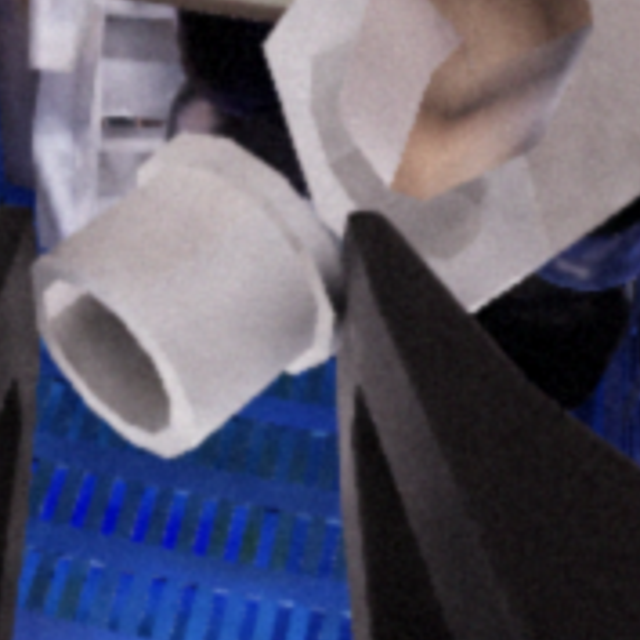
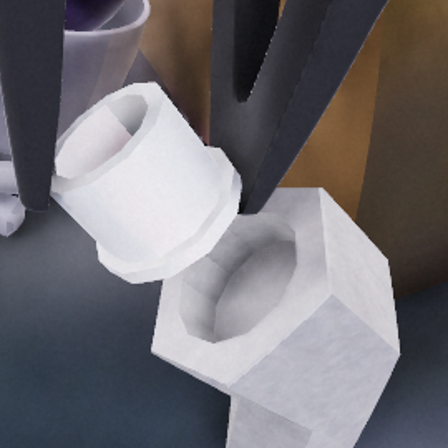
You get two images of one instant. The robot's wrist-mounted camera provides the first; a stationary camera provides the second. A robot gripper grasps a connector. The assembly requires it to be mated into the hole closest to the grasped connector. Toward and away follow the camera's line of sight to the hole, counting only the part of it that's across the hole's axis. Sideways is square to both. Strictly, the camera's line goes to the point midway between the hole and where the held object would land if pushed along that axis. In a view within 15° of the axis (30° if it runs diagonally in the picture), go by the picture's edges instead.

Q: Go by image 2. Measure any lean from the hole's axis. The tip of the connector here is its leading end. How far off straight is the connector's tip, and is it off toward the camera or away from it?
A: 4°, away from the camera
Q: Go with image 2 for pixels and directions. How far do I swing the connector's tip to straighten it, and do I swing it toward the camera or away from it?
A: 4°, toward the camera
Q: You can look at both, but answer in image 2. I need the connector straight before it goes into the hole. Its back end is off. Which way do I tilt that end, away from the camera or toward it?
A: Away from the camera.
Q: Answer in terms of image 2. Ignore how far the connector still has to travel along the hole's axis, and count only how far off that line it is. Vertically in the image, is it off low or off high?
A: High
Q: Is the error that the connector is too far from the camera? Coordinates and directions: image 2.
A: No
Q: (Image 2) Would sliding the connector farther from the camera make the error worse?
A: No
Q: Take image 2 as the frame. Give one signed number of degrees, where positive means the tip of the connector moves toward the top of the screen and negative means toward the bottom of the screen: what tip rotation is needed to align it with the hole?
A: 9
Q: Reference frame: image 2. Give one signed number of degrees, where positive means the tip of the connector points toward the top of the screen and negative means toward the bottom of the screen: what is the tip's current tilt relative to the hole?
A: -9
